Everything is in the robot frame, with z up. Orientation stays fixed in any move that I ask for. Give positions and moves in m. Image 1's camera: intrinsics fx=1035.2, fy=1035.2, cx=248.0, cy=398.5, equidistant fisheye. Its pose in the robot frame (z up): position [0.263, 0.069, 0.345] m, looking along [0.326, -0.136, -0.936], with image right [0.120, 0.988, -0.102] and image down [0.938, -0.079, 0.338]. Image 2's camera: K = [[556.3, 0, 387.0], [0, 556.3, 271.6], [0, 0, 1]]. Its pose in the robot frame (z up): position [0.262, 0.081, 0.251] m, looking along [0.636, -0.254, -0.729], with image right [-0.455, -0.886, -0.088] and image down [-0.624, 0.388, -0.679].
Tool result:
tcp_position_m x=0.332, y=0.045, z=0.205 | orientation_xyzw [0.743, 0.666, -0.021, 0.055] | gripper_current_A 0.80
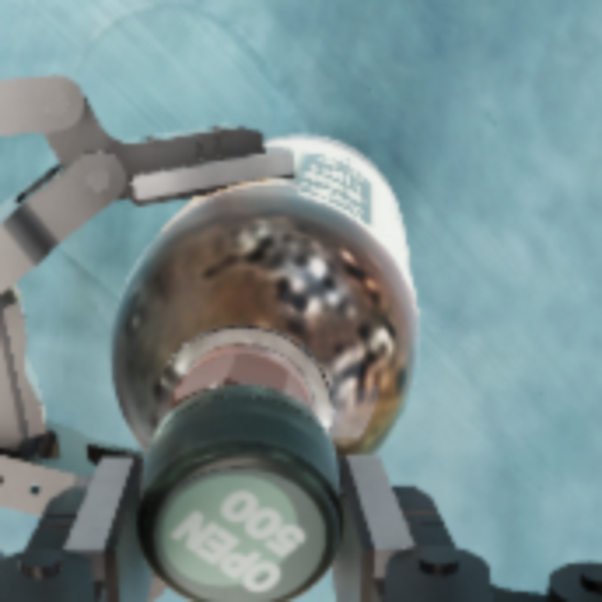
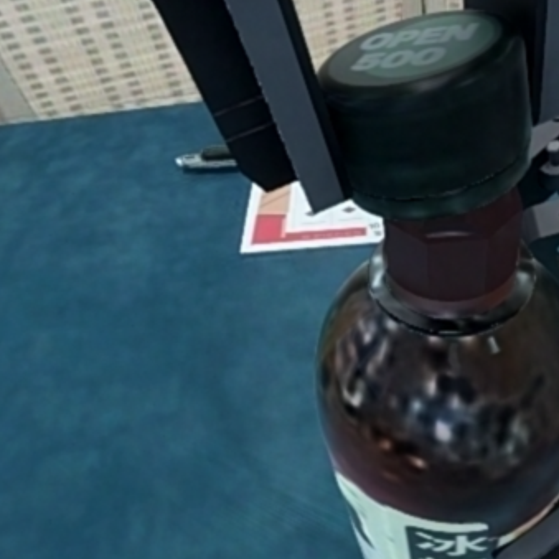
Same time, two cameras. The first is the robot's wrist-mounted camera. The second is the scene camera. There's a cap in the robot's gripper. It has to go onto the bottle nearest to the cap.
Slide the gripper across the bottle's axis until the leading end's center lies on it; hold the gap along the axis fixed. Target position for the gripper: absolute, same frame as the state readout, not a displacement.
x=0.332, y=0.043, z=0.205

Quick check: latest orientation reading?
[0.743, 0.666, -0.021, 0.055]
